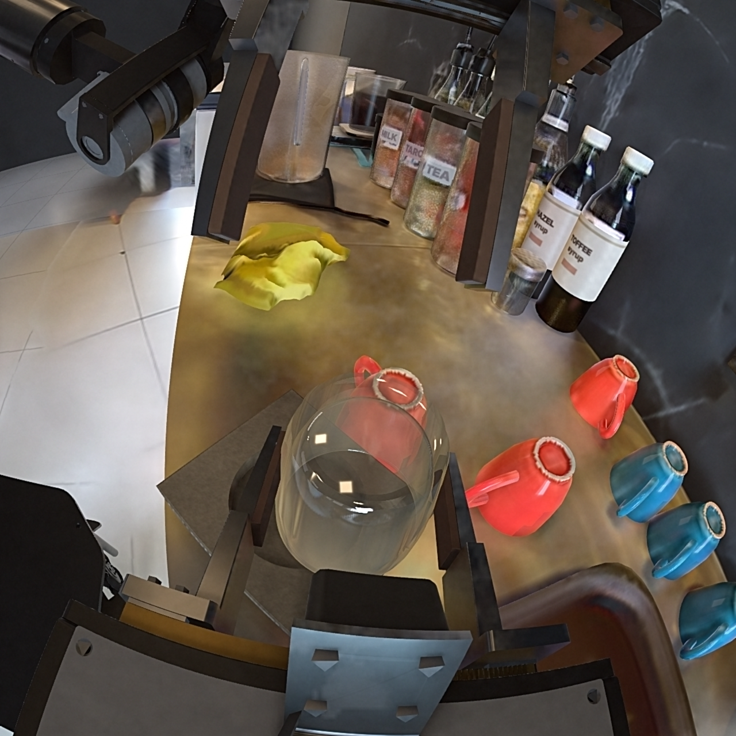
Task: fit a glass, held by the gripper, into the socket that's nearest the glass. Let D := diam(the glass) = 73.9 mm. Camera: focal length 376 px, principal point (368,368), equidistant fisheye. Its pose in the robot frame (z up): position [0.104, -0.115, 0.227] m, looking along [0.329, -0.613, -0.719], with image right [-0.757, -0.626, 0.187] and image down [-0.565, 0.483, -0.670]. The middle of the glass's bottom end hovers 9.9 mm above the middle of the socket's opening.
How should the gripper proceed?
Swing the glass's top 2° to the right and 3° further from the camera, pivoting on its lower end. Move the glass 27 mm to the left and 3 mm further from the camera. Then slide it straight in.
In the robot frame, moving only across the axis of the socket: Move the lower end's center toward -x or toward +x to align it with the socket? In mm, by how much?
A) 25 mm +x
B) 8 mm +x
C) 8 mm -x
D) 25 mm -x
A
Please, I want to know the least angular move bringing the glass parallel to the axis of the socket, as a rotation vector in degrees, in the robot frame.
[4, -1, 0]
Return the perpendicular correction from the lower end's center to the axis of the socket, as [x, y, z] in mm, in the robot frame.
[24.6, 11.2, 0.0]
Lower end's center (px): (348,511)
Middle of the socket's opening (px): (298,500)
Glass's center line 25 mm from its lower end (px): (354,493)
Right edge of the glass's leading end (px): (419,524)
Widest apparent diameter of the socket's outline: 139 px
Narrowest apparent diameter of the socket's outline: 126 px
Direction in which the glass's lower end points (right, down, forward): [-0.14, 0.64, 0.75]
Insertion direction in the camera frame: [-0.19, 0.67, 0.72]
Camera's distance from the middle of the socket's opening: 20.6 cm
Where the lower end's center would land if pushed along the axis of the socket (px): (346,517)
